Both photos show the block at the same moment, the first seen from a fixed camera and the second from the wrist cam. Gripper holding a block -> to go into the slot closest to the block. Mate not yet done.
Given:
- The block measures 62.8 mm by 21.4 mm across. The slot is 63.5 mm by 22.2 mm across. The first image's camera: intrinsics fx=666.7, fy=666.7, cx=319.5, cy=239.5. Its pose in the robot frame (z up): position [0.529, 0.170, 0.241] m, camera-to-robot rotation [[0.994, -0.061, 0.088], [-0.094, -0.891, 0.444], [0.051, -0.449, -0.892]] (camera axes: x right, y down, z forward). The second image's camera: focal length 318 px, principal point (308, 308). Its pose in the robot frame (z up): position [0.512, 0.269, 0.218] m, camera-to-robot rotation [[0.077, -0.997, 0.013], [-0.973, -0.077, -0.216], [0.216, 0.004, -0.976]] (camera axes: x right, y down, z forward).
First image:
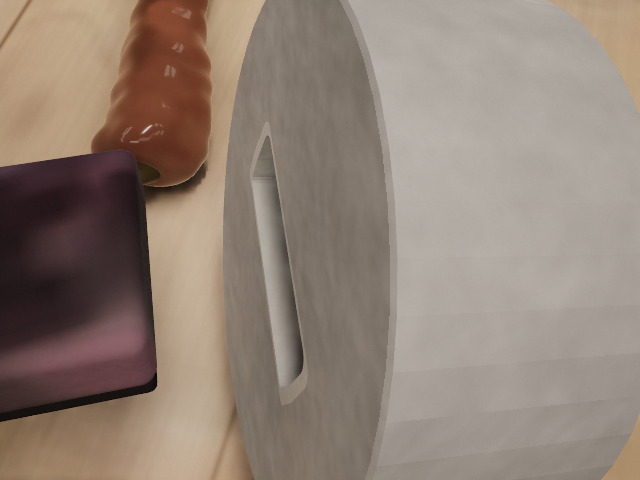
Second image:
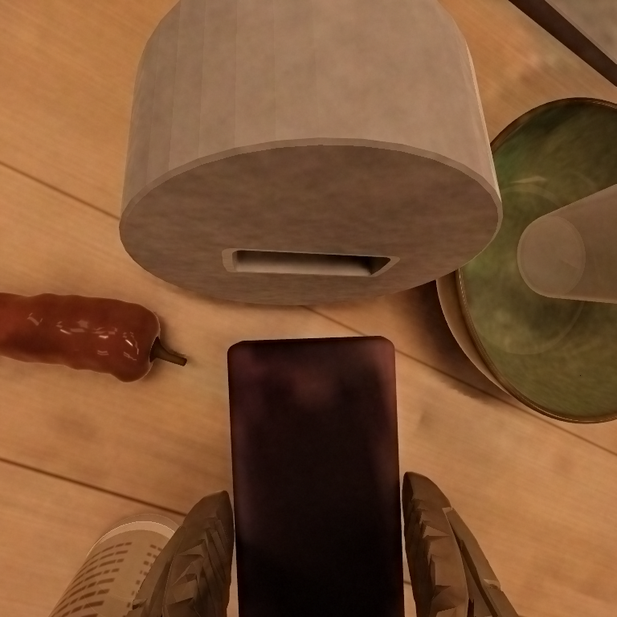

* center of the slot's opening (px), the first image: (274, 258)
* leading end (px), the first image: (147, 259)
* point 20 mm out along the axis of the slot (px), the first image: (194, 260)
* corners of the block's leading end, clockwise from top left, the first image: (133, 145), (149, 200), (163, 391), (145, 342)
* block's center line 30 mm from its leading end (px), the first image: (16, 281)
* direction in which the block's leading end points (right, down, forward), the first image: [0.98, -0.17, 0.14]
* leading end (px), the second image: (310, 338)
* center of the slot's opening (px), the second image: (311, 264)
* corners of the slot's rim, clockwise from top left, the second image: (232, 249), (394, 257), (372, 276), (232, 271)
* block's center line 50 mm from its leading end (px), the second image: (315, 464)
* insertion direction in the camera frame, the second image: [-0.04, -0.97, 0.24]
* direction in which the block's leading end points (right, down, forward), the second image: [-0.04, -1.00, -0.01]
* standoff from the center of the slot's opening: 31 mm
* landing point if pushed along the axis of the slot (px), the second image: (307, 266)
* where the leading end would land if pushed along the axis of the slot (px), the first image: (272, 257)

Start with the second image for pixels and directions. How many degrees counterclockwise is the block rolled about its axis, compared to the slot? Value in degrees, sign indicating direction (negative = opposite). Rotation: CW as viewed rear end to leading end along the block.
+15

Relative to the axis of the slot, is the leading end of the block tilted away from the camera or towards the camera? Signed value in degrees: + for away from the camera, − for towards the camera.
-14

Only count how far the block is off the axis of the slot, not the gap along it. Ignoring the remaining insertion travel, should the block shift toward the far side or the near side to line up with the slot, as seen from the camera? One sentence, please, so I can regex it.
It should shift toward the near side.

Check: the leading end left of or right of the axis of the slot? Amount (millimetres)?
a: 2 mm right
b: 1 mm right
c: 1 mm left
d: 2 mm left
d

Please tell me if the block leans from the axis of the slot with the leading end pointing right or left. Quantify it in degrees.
0 degrees

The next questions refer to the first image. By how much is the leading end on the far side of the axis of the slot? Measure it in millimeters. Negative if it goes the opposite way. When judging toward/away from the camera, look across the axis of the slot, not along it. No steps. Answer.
+2

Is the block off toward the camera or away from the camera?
away from the camera

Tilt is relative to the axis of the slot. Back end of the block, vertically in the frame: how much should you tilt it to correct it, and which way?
9°, up
